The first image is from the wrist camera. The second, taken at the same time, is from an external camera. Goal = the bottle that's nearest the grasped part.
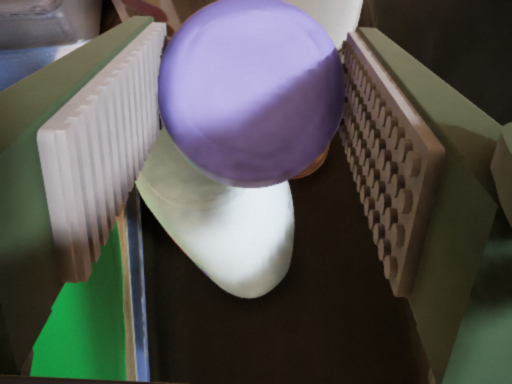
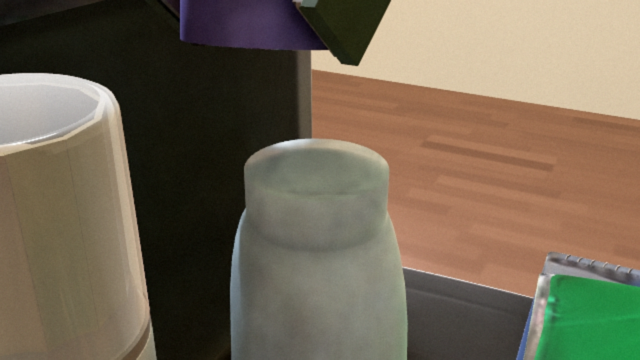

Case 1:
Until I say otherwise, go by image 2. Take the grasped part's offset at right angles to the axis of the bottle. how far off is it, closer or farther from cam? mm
farther, 14.1 mm

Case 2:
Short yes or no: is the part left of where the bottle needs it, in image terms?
Yes

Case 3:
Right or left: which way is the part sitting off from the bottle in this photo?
left

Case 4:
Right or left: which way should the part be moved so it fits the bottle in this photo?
right

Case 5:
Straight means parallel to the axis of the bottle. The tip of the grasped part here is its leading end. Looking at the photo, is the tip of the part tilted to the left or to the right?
To the left.

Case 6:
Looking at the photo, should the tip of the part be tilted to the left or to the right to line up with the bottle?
To the right.

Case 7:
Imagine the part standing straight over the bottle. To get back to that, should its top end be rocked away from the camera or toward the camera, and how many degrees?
Toward the camera, 12 degrees.
